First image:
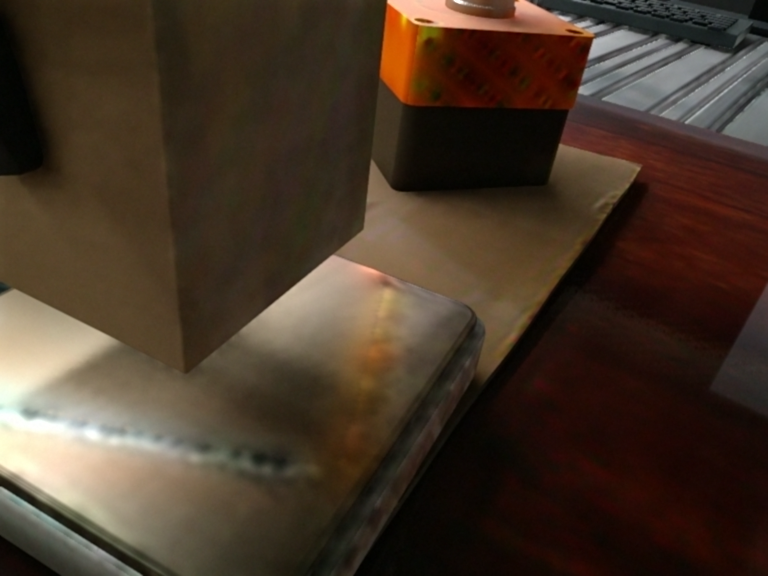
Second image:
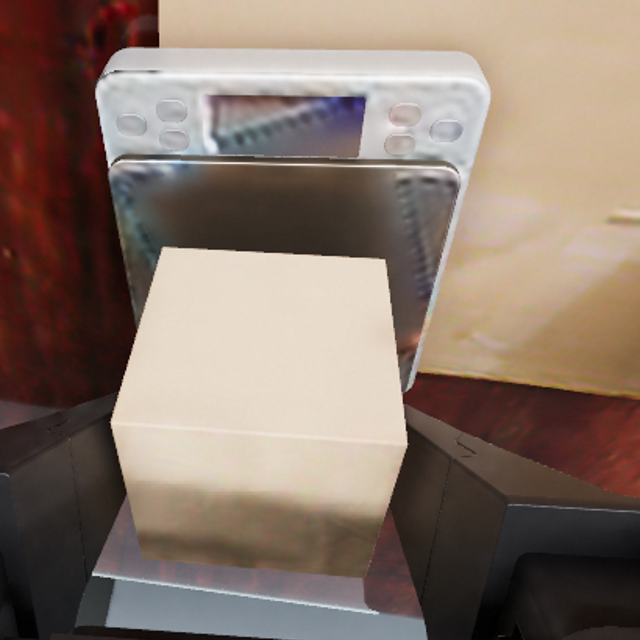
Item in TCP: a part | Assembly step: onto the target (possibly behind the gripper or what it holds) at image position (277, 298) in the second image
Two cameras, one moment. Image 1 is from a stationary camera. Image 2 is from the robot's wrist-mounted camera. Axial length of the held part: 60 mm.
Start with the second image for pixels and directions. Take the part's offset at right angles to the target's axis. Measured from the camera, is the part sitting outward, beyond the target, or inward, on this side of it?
Inward
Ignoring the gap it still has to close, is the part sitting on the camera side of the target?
Yes
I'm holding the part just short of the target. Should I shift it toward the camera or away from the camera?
I should shift it away from the camera.
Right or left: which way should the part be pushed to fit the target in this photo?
It should be pushed to the right.
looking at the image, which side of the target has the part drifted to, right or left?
left
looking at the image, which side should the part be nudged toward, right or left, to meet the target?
right
